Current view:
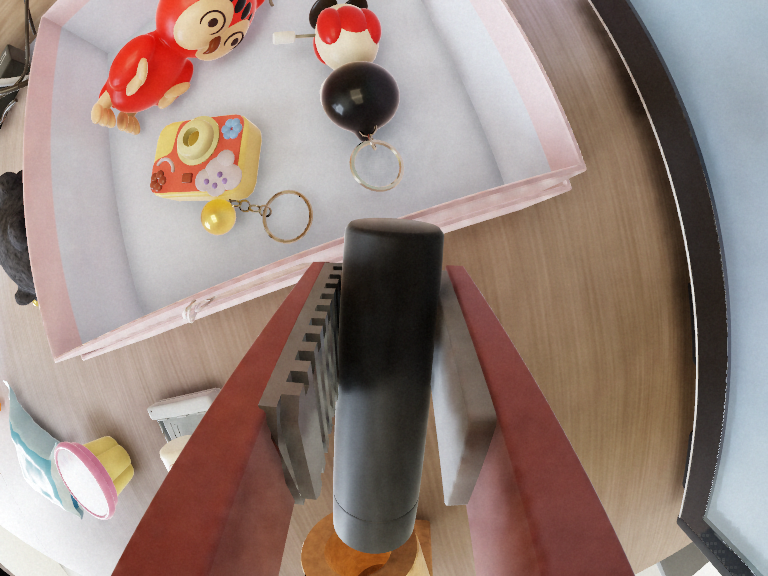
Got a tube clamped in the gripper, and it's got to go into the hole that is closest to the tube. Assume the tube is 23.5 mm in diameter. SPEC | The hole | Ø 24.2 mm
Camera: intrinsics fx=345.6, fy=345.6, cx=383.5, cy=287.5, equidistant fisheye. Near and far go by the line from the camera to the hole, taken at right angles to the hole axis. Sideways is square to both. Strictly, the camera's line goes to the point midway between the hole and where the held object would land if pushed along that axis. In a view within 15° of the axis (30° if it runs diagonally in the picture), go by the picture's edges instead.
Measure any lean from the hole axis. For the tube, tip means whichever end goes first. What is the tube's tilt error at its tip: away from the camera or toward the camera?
The tip is off by 7.0° away from the camera.
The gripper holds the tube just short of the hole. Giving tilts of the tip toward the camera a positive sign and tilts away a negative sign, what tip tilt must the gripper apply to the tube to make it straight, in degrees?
+7.0°
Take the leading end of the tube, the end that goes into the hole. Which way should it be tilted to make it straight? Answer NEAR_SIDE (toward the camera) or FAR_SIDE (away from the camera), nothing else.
NEAR_SIDE
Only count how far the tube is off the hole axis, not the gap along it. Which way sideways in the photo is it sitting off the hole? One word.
right
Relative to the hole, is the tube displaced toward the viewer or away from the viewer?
Toward the viewer
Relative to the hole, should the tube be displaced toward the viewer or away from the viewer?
Away from the viewer
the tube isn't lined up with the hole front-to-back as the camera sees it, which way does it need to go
back, away from the camera
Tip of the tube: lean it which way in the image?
Right
